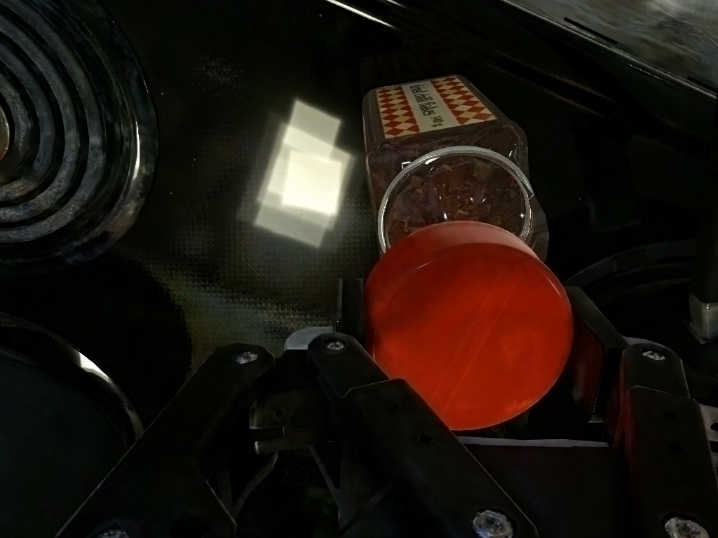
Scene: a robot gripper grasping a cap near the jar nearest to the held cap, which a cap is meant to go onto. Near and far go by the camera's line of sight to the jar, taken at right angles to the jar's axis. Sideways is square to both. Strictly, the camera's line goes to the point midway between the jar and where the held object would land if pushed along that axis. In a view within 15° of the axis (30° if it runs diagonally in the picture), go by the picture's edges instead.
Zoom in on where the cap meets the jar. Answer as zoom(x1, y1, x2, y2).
zoom(310, 110, 630, 430)
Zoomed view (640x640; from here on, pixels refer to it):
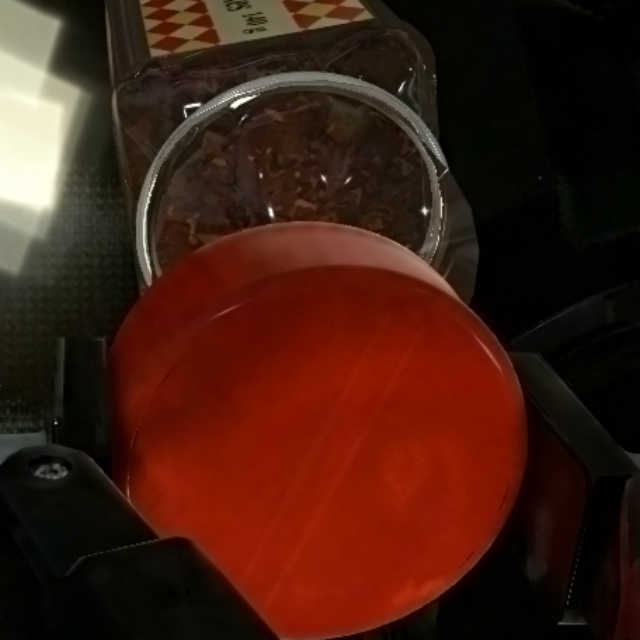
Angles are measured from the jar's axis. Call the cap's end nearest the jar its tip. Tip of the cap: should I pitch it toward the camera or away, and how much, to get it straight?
Toward, 5°
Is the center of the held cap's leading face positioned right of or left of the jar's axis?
left
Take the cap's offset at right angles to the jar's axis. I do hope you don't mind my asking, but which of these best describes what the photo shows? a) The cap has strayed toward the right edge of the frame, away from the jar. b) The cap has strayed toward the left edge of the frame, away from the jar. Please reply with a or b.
b
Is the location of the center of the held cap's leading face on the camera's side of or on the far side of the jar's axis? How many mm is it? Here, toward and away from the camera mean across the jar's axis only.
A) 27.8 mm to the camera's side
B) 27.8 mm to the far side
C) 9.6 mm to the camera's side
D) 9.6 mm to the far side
D
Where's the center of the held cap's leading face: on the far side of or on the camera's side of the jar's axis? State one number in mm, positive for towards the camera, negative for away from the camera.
-9.6
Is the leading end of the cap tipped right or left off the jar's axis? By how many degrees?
left, 5°
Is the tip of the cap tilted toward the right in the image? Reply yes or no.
no
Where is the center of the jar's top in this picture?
[315, 279]
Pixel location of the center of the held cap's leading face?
[288, 401]
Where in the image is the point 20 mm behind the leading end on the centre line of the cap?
[320, 465]
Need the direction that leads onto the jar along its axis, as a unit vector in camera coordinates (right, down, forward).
[-0.01, -0.46, 0.89]
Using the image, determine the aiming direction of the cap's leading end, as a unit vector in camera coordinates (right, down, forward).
[-0.05, -0.35, 0.93]
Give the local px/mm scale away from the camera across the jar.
5.7
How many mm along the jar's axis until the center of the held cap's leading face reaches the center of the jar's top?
15.9 mm
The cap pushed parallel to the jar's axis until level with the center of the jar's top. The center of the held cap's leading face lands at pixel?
[273, 349]
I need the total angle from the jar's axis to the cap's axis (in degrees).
7°
